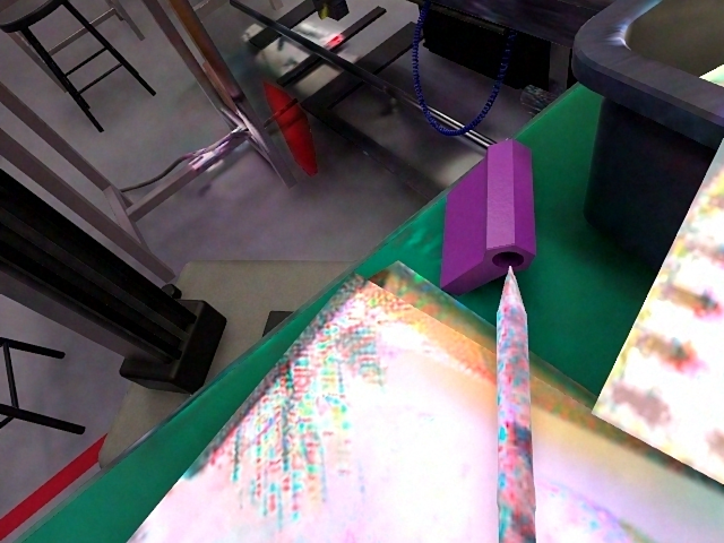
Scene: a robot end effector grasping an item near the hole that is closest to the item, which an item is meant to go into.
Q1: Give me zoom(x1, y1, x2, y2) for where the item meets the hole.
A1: zoom(450, 190, 610, 350)
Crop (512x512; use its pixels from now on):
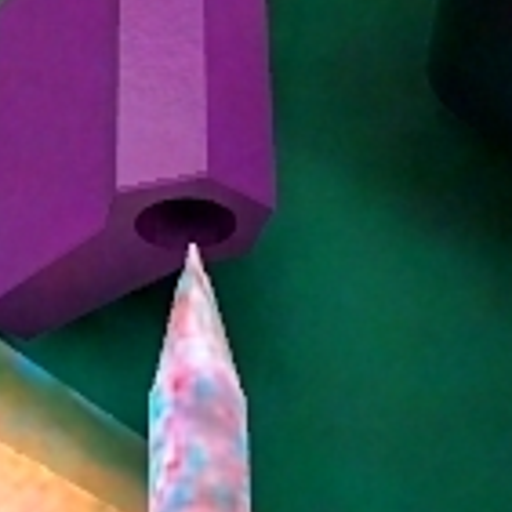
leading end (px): (193, 244)
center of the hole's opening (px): (185, 224)
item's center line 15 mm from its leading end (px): (197, 389)
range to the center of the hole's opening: 14.7 cm
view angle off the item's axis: 62°
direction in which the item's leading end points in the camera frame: [0.12, -0.89, 0.44]
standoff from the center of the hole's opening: 0.26 cm
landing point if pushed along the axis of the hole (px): (192, 221)
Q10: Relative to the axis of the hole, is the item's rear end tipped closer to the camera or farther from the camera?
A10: farther
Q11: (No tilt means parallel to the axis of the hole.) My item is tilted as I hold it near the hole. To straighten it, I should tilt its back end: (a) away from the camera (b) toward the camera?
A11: b
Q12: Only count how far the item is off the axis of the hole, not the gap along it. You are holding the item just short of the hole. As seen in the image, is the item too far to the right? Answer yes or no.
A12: Yes
